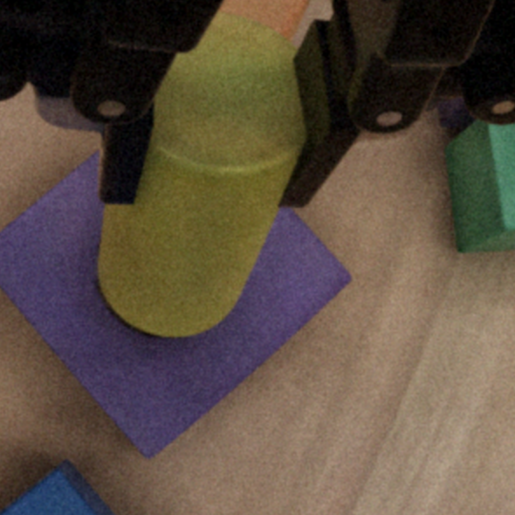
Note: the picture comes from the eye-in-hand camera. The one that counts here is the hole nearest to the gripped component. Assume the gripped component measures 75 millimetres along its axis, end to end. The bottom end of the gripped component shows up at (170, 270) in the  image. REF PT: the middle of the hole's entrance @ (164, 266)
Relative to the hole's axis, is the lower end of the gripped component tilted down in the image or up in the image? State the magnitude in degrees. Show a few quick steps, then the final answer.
Lower end at (170, 270)
50 mm back along its center line: (201, 161)
If it were straight, that would be at (184, 231)
The difference has a component of 72.7 px up in the image
At about 4.75 px/mm, that's 72.7 / 4.75 = 15.3 mm
Its back end leans asin(15.3 / 50) = 18° that way, so its lower end points down in the image
Answer: down, 18°

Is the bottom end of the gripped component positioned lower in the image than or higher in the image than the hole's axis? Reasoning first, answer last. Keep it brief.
Lower end at (170, 270), hole at (164, 266)
Gap along the axis ≈ 10.4 mm
Pushed straight in, it lands at (168, 276)
Its miss has a component of 9.6 px down in the image
Scale that way ≈ 3.62 px/mm
Offset = 9.6 / 3.62 = 2.7 mm
Answer: lower

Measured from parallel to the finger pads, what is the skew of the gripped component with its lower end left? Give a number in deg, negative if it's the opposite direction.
0

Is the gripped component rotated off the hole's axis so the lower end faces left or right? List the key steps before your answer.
Lower end at (170, 270)
50 mm back along its center line: (201, 161)
If it were straight, that would be at (184, 231)
The difference has a component of 21.2 px right
At about 4.85 px/mm, that's 21.2 / 4.85 = 4.4 mm
Its back end leans asin(4.4 / 50) = 5° that way, so its lower end points left
Answer: left

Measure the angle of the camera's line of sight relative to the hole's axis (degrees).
10°
